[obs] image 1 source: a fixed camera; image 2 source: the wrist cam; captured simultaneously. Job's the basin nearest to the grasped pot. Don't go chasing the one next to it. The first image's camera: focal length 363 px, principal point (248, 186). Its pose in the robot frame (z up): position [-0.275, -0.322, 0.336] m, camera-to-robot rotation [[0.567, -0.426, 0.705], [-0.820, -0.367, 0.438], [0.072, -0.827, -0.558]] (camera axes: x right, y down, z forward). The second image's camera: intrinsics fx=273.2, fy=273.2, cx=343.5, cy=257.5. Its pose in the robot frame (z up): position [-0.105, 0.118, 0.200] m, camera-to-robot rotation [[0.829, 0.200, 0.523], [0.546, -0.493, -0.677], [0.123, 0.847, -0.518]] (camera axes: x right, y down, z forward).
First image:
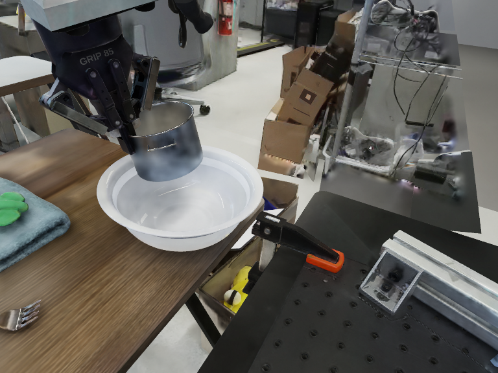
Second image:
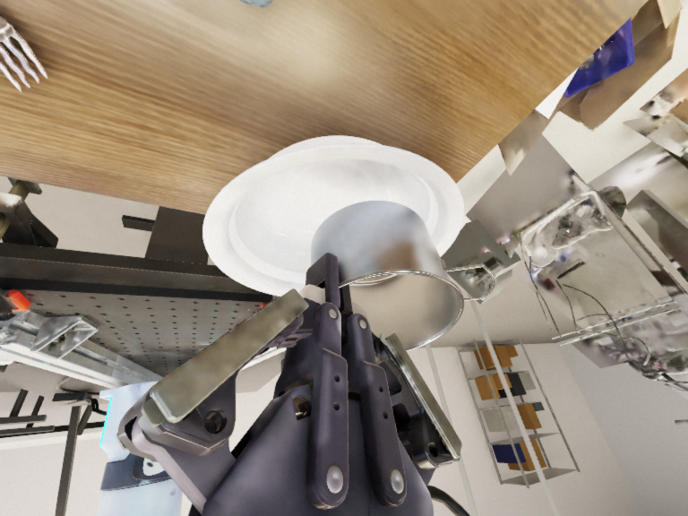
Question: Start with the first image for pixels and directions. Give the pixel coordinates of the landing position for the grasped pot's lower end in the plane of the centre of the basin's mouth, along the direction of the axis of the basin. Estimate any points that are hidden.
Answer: (171, 171)
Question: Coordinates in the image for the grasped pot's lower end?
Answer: (170, 162)
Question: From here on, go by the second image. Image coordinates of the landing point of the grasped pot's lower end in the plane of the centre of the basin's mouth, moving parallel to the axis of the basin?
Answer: (366, 233)
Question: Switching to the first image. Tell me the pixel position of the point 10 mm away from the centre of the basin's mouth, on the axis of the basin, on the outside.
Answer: (184, 176)
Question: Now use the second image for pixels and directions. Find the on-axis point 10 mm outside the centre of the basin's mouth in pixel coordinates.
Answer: (337, 261)
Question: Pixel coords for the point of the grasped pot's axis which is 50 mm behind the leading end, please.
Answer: (379, 301)
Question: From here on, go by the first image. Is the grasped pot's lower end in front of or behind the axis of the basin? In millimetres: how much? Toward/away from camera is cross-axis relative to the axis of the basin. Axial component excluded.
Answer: behind, 28.8 mm
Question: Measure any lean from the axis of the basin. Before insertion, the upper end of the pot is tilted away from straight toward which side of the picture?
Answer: Left
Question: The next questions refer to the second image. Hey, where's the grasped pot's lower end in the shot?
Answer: (369, 248)
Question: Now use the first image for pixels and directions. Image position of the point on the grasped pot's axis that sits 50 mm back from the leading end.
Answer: (159, 129)
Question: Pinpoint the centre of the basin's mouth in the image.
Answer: (184, 182)
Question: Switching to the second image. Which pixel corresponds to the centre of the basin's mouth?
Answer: (336, 251)
